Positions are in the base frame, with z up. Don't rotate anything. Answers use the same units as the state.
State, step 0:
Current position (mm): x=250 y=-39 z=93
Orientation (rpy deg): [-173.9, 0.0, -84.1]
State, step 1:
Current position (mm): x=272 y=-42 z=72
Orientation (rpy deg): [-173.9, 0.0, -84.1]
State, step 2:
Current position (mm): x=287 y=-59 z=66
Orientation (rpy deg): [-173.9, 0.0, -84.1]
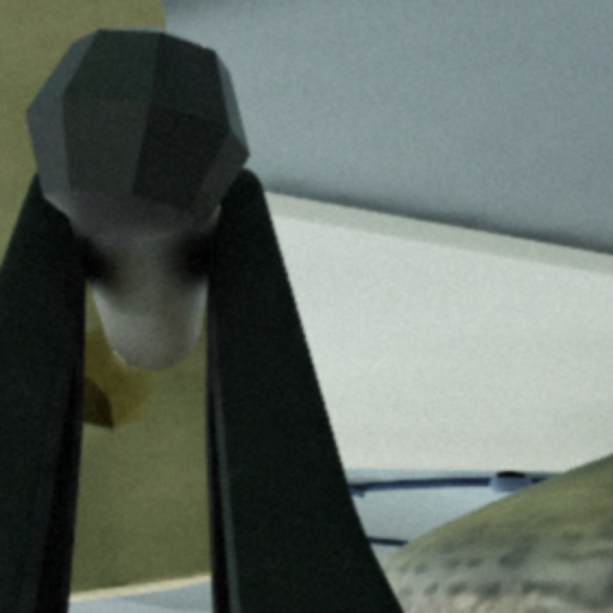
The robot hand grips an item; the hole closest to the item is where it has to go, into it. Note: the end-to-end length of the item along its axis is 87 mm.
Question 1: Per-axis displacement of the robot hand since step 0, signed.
x=37 y=-20 z=-27
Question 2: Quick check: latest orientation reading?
[-173.9, 0.0, -84.1]
